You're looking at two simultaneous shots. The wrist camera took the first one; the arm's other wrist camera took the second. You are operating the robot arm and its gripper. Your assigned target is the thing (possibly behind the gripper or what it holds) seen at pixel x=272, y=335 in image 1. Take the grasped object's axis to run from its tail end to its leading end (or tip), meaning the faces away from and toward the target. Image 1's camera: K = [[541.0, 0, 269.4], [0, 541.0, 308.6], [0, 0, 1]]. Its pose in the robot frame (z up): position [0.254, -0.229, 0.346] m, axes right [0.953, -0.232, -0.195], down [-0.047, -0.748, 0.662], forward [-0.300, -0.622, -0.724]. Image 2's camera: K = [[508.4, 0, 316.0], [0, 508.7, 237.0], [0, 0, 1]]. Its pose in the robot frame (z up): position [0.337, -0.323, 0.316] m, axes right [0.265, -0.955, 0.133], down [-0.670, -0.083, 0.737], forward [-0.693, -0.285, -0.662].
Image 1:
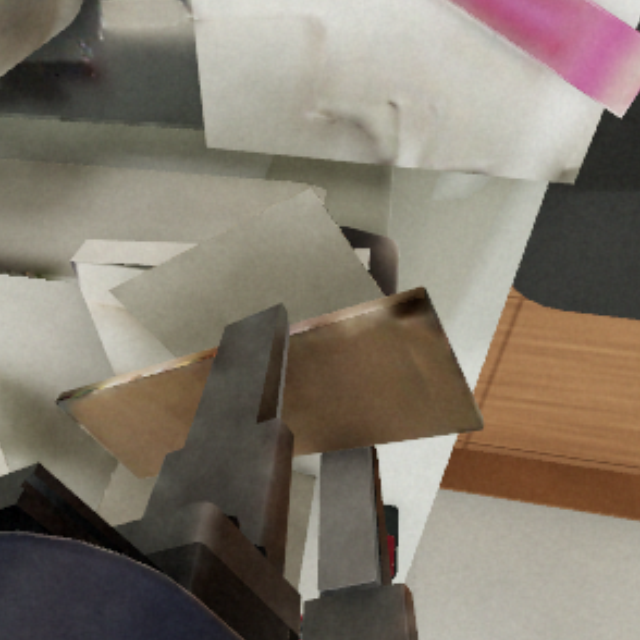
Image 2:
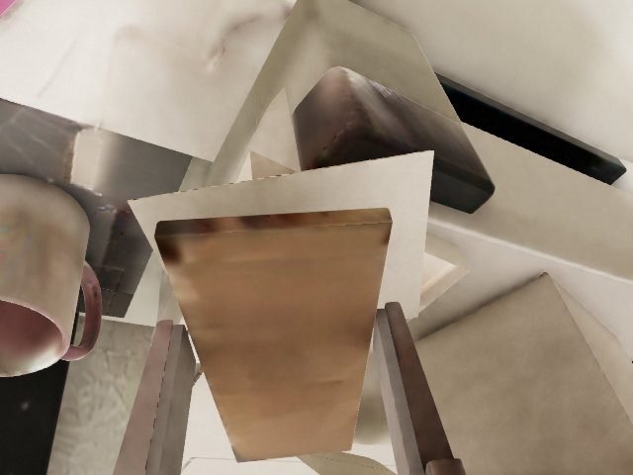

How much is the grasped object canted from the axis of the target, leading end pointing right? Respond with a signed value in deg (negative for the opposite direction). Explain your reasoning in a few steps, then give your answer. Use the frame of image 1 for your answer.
Leading end at (250, 402)
10 mm back along its center line: (243, 424)
If it were straight, that would be at (243, 426)
The difference has a component of 0.7 px left
At about 3.05 px/mm, that's 0.7 / 3.05 = 0.2 mm
Its tail end leans asin(0.2 / 10) = 1° that way, so its leading end points right
Answer: 1
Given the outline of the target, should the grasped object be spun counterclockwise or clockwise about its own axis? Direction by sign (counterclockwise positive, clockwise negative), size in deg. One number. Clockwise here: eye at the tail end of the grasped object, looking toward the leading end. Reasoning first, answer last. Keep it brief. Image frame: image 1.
Across its leading end, its midline runs from (103, 435) to (456, 355)
Matched to the target, that would run from (113, 445) to (448, 339)
So it's rolled about 5° clockwise
Answer: 5
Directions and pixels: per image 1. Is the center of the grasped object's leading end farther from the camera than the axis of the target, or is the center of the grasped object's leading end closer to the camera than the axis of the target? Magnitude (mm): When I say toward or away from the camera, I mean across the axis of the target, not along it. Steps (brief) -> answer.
Image 1: leading end at (250, 402), target at (272, 335)
Image 2: leading end at (289, 364), target at (300, 270)
Let g be the gap along the axis, d the offset away from image 1's camera, and s the offset to the right in image 1
s ≈ -1.4 mm
In image 1 it looks 24.1 mm out along the axis: 0.72 g + 0.69 d = 24.1
In image 2 it looks -8.1 mm across the axis (right is positive): 0.72 d + 0.69 s = -8.1
Solving: g = 43.0 mm, d = -9.9 mm
Answer: Closer, 9.9 mm
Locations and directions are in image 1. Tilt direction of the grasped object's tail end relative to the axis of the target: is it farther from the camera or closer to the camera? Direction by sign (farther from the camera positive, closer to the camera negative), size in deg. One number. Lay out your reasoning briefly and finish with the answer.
Leading end at (250, 402)
10 mm back along its center line: (243, 424)
If it were straight, that would be at (243, 426)
The difference has a component of 1.0 px closer to the camera
At about 1.74 px/mm, that's 1.0 / 1.74 = 0.6 mm
Its tail end leans asin(0.6 / 10) = 3° that way, so its leading end points farther from the camera
Answer: -3
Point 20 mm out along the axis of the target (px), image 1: (262, 371)
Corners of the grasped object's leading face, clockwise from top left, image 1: (59, 389), (424, 283), (483, 416), (142, 474)
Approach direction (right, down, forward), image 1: [0.19, -0.66, 0.72]
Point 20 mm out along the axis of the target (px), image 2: (306, 312)
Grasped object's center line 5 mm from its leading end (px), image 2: (289, 378)
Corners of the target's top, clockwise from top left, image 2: (125, 201), (435, 149), (418, 317), (207, 353)
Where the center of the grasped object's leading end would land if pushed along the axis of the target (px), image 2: (278, 263)
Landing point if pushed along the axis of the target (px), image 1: (274, 317)
